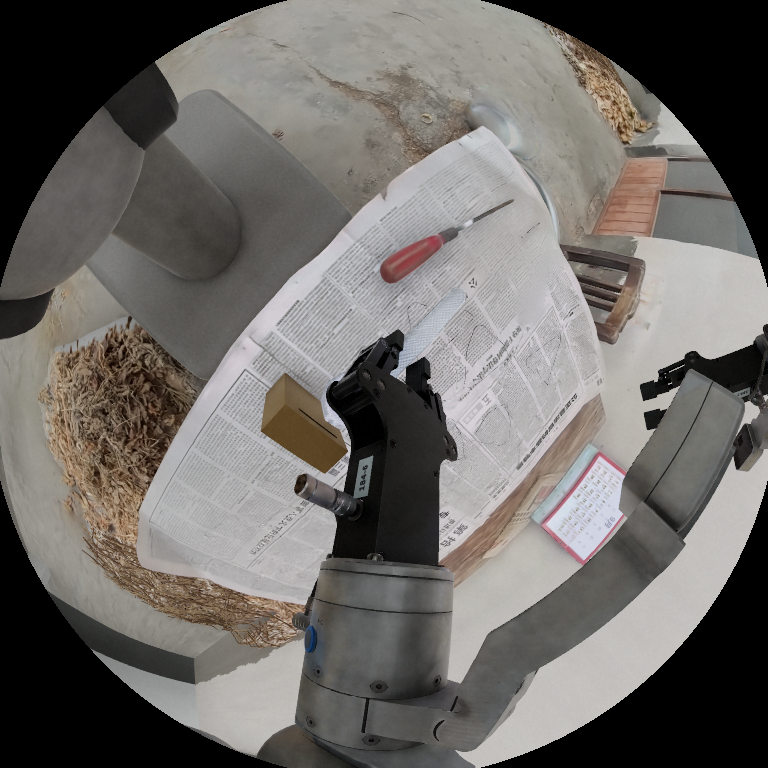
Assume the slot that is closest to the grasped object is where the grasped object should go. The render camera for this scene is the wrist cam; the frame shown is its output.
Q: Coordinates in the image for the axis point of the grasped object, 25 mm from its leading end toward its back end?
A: (352, 402)
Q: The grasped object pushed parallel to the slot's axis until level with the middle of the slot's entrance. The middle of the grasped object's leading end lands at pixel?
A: (323, 432)
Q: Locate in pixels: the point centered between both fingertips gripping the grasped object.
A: (405, 354)
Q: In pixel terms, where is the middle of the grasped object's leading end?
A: (330, 424)
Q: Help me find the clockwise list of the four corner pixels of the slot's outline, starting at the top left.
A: (298, 407), (336, 436), (337, 439), (298, 409)
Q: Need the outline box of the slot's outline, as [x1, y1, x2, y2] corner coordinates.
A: [298, 407, 337, 439]
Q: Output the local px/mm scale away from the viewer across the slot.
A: 0.3
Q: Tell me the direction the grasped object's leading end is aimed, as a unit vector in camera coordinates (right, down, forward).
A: [-0.71, 0.70, 0.12]
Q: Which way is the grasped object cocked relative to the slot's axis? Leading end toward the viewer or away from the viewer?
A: Away
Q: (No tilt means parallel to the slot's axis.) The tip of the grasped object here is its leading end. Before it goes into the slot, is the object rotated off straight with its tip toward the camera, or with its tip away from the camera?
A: It's rotated with its tip away from the camera.
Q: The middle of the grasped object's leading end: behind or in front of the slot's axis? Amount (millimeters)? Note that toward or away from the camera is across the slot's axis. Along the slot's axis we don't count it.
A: Hard to tell from this view: somewhere between 10 mm in front and 3 mm behind. I'd look again from closer, or from another side.
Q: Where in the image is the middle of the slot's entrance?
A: (318, 423)
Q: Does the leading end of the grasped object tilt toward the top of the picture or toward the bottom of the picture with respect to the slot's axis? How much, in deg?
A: 0.1° up
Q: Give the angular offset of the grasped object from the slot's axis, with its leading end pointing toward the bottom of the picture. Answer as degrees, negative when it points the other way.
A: -0.1
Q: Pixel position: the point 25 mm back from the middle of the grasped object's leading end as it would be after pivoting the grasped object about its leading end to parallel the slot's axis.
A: (352, 402)
